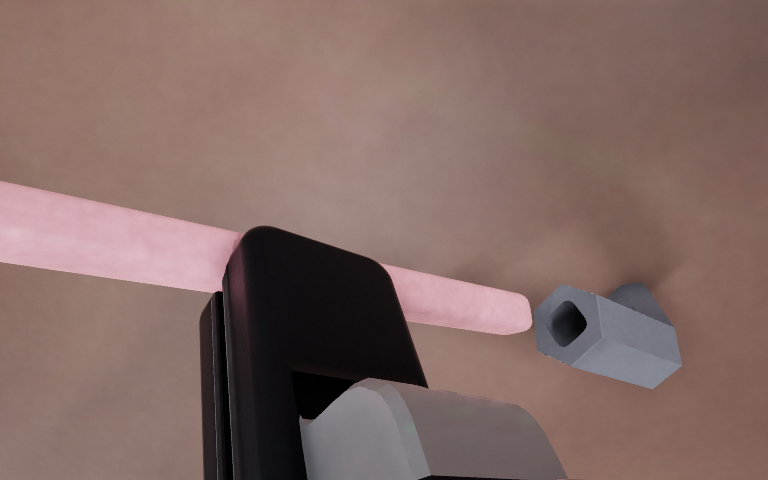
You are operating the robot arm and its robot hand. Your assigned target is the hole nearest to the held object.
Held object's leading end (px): (519, 316)
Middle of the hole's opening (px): (565, 323)
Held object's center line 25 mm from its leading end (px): (433, 300)
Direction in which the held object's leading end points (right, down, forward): [0.75, 0.20, 0.63]
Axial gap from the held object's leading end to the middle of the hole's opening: 10.7 mm
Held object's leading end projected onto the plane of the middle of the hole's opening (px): (551, 326)
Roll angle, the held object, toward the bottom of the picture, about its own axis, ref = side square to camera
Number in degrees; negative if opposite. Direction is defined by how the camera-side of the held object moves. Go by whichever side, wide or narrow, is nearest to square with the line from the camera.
-21
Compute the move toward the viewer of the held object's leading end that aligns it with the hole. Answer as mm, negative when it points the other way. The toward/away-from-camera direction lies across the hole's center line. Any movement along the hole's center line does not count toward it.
+2.9
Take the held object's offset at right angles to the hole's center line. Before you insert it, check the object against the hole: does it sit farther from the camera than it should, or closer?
Farther
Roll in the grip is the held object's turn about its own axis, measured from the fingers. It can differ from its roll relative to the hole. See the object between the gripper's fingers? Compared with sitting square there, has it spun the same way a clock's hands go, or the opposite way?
It has spun the same way as a clock's hands, by 26°.
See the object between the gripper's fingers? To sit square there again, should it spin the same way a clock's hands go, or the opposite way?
It should spin the opposite way to a clock's hands, by 26°.
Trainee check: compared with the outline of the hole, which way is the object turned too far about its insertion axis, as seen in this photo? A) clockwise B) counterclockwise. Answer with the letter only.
A
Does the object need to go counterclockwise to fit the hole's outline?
Yes
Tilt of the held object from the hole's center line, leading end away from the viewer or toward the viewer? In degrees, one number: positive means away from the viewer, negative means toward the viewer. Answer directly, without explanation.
+5
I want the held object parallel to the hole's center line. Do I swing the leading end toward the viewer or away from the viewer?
Toward
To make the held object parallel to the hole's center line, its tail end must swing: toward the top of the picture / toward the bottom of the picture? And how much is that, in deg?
Up, 5°
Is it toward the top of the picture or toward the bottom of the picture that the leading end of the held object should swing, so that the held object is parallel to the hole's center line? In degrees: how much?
Down, 5°
